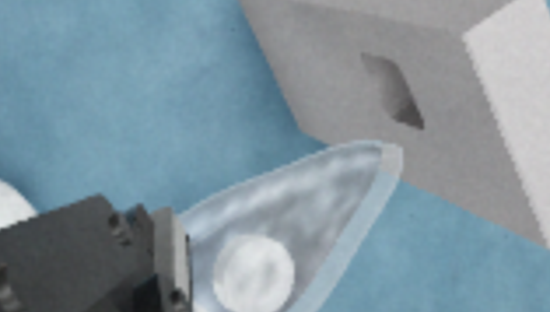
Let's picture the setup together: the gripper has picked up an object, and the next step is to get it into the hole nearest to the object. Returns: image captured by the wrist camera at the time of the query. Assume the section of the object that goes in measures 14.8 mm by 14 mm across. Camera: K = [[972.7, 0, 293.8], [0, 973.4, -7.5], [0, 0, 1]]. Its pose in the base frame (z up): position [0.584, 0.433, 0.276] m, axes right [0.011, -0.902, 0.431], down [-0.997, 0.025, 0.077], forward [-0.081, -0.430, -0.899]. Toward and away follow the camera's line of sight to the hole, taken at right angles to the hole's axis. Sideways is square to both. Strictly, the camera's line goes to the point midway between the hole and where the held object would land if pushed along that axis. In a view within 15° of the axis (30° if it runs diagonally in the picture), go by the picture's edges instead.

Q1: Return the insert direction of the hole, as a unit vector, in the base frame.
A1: [0.46, -0.89, 0.00]
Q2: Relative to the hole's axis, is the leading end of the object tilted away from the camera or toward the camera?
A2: Away
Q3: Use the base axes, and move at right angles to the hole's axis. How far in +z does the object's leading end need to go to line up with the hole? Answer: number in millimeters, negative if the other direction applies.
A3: -8.1
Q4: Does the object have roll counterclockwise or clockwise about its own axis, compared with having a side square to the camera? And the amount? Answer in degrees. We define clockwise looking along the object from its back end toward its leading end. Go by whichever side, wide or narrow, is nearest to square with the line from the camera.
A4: 26 degrees clockwise
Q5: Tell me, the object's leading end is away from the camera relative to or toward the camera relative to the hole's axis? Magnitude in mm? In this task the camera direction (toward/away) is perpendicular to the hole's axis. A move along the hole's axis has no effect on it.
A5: Unclear from this view: somewhere between 12.0 mm toward and 2.0 mm toward. A closer look or another angle would help.
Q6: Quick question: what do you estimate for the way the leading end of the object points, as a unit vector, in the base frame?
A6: [0.48, -0.87, -0.12]
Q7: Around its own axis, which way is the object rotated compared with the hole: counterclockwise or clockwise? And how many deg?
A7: 4 degrees counterclockwise
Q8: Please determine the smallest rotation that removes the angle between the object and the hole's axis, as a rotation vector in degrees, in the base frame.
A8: [-6, -3, -2]
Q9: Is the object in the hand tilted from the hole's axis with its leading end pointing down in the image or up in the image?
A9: Up
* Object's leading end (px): (389, 146)
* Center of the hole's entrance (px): (392, 90)
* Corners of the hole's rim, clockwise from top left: (357, 50), (397, 61), (428, 133), (387, 117)
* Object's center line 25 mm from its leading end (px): (309, 213)
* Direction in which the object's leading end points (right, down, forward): [0.74, -0.51, 0.44]
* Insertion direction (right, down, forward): [0.81, -0.48, 0.35]
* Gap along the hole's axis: 10.1 mm
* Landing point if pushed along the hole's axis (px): (422, 123)
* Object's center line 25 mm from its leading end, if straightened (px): (301, 207)
